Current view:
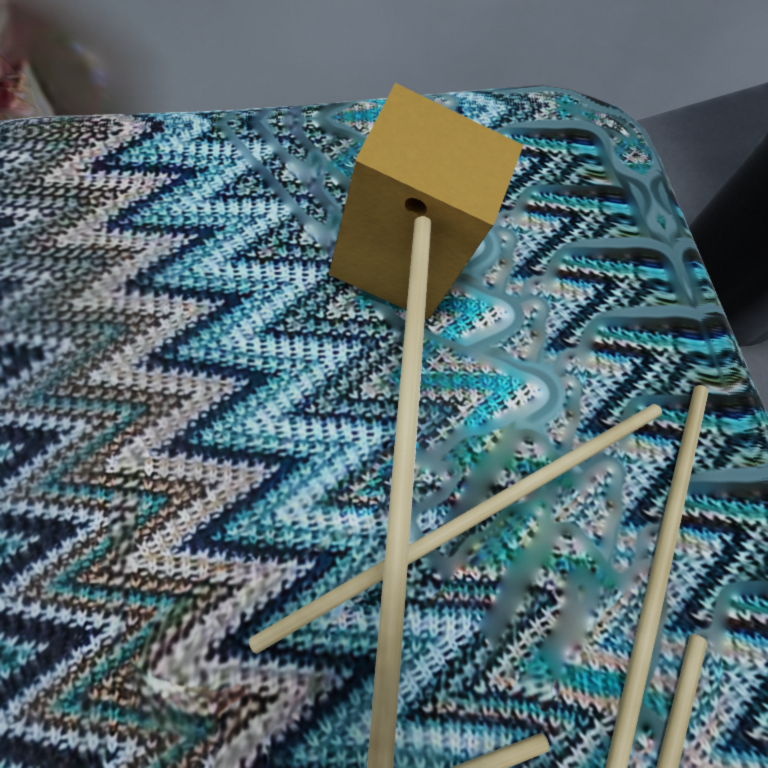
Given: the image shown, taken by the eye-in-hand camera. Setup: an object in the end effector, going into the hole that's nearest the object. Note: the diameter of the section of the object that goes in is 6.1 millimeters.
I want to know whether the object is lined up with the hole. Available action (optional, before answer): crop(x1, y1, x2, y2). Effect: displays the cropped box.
crop(340, 180, 470, 310)
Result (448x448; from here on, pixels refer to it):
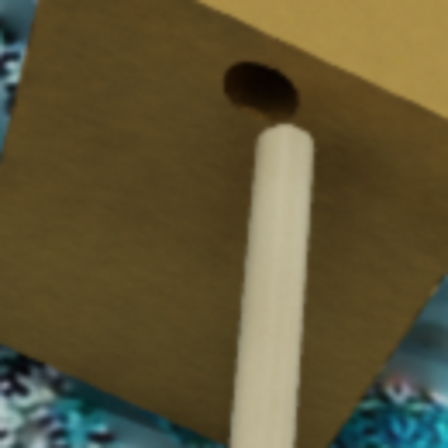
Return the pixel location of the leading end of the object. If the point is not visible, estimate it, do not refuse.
[286, 137]
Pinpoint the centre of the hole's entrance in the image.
[261, 92]
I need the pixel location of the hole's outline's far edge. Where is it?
[250, 116]
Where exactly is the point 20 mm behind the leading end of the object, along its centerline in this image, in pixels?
[273, 296]
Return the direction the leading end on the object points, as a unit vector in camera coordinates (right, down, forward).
[0.09, -0.91, 0.40]
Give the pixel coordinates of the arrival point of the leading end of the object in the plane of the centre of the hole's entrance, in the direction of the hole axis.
[295, 116]
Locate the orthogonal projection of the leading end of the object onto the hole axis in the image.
[251, 113]
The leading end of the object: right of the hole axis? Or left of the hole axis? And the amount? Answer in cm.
0.43 cm right
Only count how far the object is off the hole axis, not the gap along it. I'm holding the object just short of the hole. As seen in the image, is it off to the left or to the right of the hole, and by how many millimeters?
To the right, 4.3 mm
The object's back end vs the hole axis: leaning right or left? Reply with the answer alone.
Right
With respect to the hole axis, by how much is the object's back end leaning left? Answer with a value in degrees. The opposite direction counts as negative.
-15
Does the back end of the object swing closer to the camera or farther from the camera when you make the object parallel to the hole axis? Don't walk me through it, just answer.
Farther
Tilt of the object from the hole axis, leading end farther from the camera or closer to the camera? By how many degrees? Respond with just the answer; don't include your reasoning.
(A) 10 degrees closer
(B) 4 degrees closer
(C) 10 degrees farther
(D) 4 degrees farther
D
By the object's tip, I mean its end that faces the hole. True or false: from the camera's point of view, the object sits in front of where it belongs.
False
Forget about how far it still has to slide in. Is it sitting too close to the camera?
No
